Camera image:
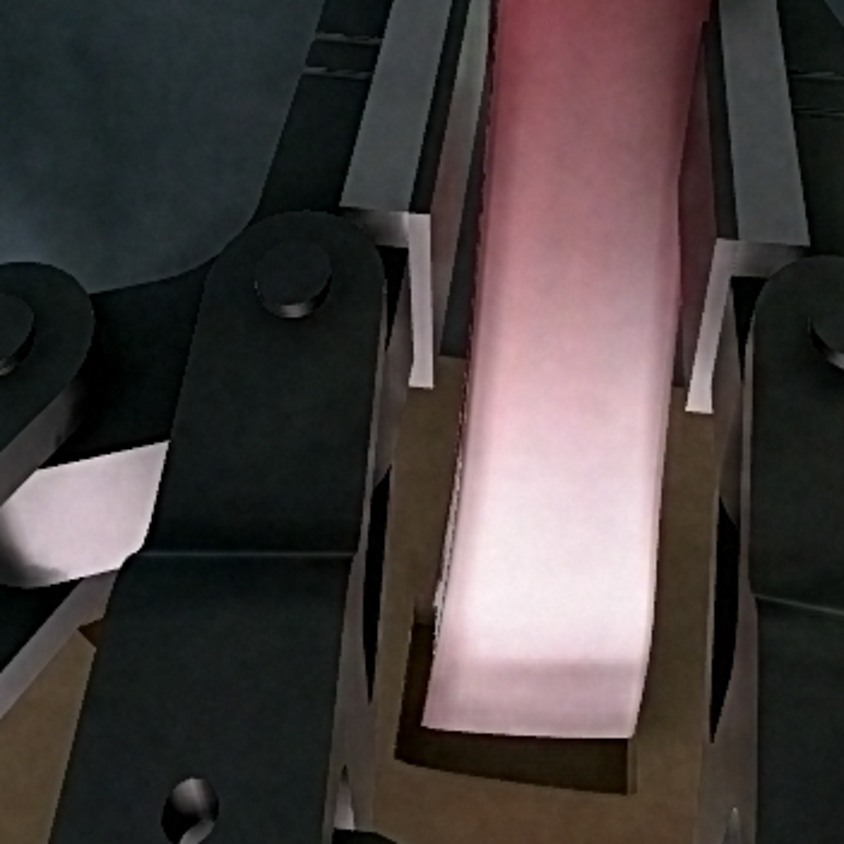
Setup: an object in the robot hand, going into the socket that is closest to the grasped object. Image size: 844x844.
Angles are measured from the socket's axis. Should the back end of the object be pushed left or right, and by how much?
Right, 3°
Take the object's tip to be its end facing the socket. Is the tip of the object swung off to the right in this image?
Yes.
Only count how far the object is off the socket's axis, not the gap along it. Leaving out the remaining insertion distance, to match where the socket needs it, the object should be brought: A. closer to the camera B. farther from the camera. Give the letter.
A
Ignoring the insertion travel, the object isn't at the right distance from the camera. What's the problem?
It's too far from the camera.
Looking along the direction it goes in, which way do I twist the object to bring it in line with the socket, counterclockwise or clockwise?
Twist it 3° clockwise.
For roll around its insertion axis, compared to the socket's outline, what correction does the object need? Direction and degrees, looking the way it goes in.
Clockwise 3°
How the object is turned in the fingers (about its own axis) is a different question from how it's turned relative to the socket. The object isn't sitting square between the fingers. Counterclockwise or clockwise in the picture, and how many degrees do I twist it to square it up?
Clockwise, 3°
